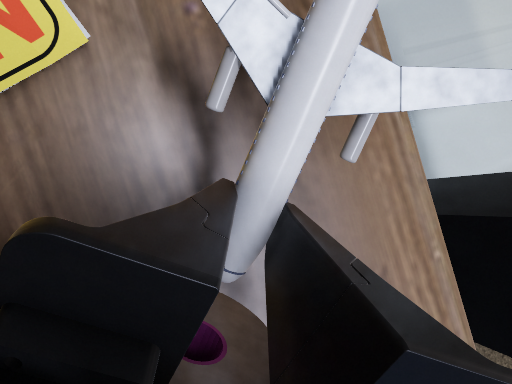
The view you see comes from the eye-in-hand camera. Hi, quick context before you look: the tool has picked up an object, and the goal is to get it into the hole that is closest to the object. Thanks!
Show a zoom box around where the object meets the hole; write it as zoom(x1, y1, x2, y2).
zoom(90, 114, 360, 384)
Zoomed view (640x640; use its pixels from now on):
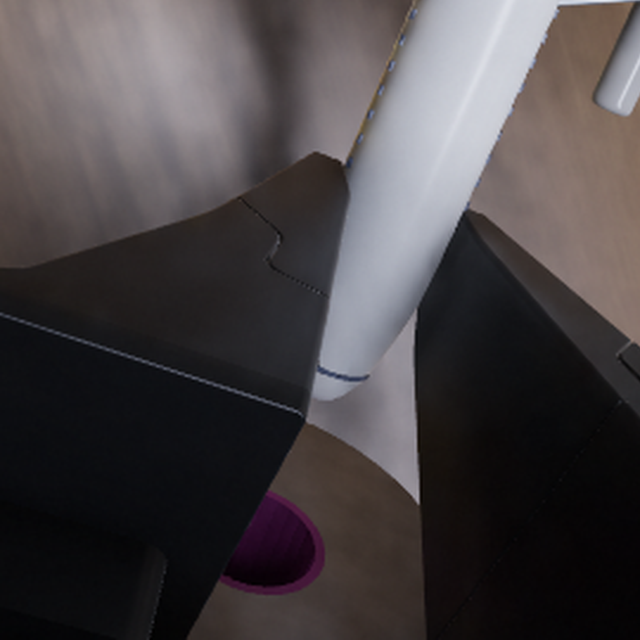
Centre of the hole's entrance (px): (250, 535)
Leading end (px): (311, 396)
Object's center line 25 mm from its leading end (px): (385, 224)
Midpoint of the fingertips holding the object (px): (395, 208)
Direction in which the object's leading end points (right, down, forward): [-0.38, 0.89, 0.24]
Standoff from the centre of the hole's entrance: 18.7 mm
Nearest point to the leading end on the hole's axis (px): (298, 419)
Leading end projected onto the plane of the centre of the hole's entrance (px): (265, 508)
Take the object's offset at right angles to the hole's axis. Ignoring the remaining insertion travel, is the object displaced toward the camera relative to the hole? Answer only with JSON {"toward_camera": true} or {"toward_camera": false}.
{"toward_camera": false}
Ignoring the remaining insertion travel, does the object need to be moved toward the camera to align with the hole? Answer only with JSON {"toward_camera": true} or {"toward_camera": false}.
{"toward_camera": true}
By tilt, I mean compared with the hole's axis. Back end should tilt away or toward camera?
toward
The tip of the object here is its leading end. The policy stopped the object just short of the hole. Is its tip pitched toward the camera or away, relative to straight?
Its tip is pitched toward the camera.
